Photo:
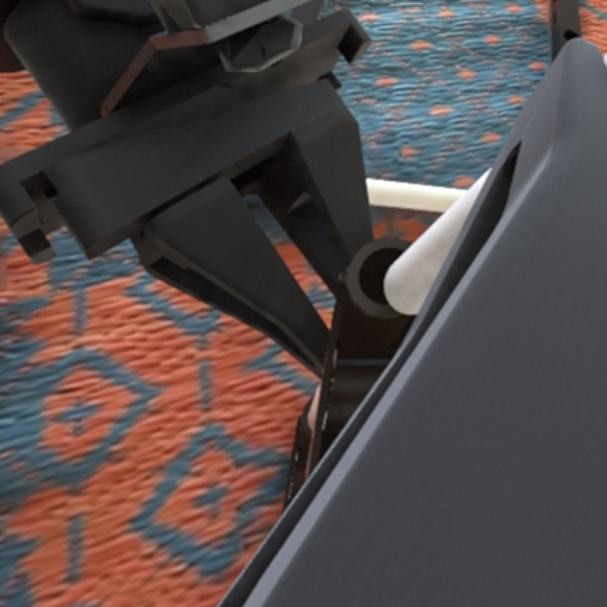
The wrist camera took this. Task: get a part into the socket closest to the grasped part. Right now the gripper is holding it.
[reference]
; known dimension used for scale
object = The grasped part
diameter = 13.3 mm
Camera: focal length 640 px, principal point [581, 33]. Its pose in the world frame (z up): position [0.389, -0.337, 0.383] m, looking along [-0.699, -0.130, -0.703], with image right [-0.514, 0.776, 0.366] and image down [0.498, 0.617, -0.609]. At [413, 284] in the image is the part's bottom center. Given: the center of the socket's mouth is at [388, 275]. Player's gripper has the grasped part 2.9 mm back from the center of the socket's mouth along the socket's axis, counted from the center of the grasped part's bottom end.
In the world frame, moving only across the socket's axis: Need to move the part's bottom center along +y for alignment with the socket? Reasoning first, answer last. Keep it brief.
Move right ≈ -6.2 mm, along [-0.30, 0.95, 0.00]
Move to the far side ≈ 0.6 mm, along [-0.95, -0.30, 0.00]
y: -6.2 × 0.95 + 0.6 × -0.3 = -6.1 mm
Answer: No

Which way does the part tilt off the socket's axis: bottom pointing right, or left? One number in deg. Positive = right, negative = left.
-7

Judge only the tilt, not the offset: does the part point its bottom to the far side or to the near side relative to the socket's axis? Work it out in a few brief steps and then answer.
Bottom at [413, 284]
20 mm back along its center line: [436, 265]
If it were straight, that would be at [429, 253]
The difference has a component of 8.1 px to the near side
At about 4.67 px/mm, that's 8.1 / 4.67 = 1.7 mm
Its back end leans asin(1.7 / 20) = 5° that way, so its bottom points to the far side
Answer: Far side

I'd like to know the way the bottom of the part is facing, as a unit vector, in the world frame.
[-0.05, -0.14, -0.99]

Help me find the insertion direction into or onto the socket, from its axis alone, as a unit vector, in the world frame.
[0.00, 0.00, -1.00]

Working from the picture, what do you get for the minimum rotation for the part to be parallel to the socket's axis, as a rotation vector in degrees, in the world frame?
[8, -3, 0]

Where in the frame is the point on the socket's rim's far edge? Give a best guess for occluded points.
[401, 249]

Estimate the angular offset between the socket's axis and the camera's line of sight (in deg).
20°

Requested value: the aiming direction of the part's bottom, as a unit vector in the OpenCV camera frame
[-0.45, 0.49, 0.75]

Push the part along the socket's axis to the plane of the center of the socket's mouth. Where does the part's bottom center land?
[410, 288]

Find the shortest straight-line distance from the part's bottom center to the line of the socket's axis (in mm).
6.2 mm
